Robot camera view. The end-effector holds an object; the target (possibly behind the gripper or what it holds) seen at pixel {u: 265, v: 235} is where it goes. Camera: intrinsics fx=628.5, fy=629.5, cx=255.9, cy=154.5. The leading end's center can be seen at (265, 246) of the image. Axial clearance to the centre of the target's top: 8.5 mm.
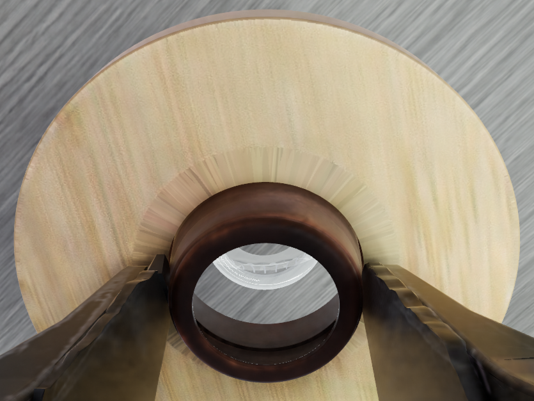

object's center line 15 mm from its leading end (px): (265, 278)
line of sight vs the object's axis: 29°
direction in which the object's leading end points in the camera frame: [0.01, -0.36, 0.93]
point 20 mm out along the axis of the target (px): (267, 267)
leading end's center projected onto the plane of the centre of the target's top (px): (264, 234)
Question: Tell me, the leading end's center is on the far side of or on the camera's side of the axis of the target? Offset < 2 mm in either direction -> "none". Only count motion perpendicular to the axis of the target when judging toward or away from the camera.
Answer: none
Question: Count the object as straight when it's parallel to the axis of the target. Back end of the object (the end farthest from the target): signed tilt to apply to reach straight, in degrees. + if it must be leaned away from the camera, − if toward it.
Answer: -6°
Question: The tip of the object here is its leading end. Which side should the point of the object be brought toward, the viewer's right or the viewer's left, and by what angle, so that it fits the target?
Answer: The viewer's left, 2°
